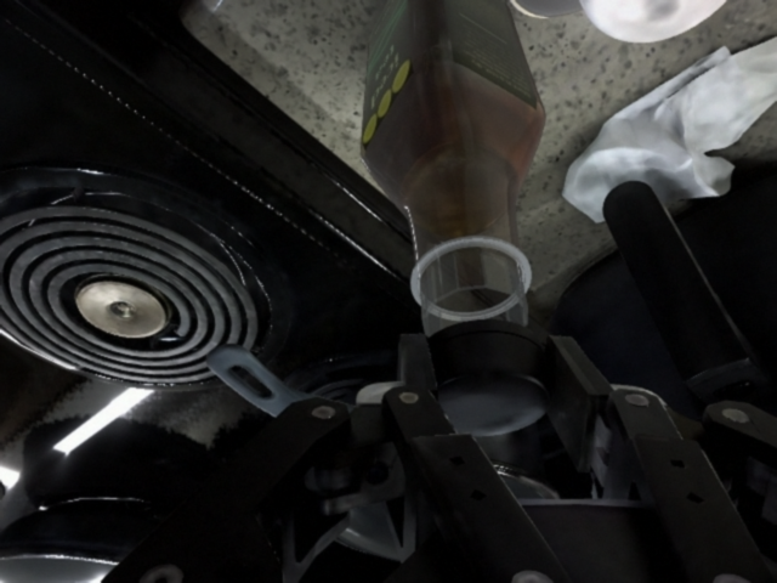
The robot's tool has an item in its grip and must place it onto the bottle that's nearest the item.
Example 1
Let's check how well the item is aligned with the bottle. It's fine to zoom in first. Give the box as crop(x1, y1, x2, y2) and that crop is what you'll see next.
crop(350, 250, 530, 430)
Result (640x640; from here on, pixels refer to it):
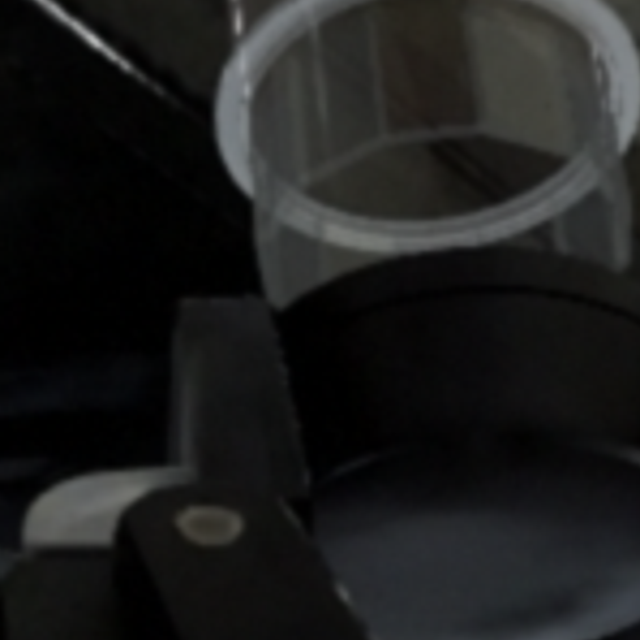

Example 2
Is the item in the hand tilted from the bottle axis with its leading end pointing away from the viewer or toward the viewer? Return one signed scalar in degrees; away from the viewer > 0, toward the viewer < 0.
-1.5

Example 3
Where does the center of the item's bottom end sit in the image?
(457, 376)

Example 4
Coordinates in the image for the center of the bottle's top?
(443, 252)

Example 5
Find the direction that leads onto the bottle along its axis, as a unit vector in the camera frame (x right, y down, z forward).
[0.00, -0.74, 0.68]

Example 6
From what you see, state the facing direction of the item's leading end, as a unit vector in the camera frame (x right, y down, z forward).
[-0.01, -0.75, 0.66]

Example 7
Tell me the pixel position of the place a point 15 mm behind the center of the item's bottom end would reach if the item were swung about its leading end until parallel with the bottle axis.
(476, 527)

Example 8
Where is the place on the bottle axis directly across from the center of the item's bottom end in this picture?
(453, 330)

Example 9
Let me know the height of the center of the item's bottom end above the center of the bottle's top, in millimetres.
9 mm

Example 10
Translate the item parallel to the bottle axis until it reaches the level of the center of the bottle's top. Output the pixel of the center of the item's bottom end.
(447, 299)

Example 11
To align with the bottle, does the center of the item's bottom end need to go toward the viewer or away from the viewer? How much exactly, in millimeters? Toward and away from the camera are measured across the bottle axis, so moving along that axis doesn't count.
Toward, 7 mm

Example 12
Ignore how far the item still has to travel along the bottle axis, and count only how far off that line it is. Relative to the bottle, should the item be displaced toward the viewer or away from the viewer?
Toward the viewer
